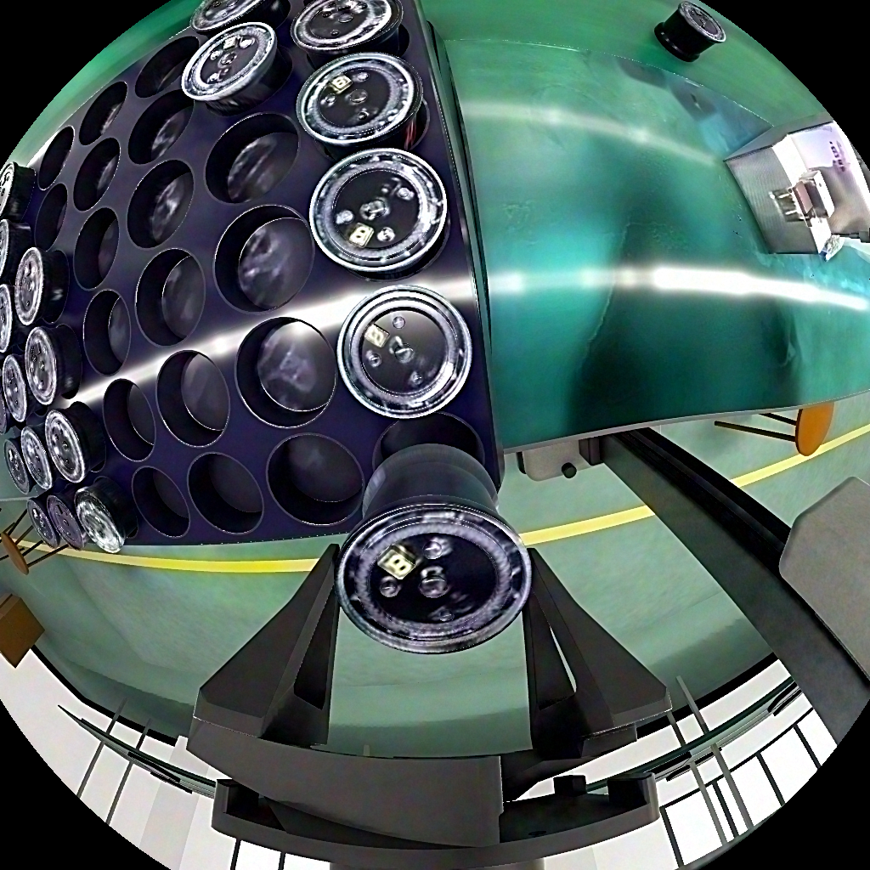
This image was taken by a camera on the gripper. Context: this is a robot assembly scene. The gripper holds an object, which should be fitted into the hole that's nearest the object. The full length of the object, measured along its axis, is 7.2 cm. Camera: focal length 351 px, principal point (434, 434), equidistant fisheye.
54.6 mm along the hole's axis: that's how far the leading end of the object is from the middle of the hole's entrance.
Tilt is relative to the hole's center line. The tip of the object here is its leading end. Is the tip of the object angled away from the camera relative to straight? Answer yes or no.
yes

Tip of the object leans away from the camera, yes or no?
Yes

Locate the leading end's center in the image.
(430, 505)

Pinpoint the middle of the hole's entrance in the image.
(428, 463)

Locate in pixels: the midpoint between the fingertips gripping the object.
(433, 556)

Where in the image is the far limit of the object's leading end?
(432, 559)

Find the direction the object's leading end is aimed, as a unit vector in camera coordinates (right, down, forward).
[-0.03, -0.24, 0.97]

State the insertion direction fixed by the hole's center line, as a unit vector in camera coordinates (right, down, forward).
[-0.03, -0.35, 0.94]

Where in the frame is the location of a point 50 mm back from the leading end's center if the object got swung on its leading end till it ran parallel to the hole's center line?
(432, 568)

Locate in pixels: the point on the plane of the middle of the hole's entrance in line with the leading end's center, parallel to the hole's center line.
(429, 463)

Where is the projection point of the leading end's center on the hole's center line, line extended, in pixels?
(429, 506)
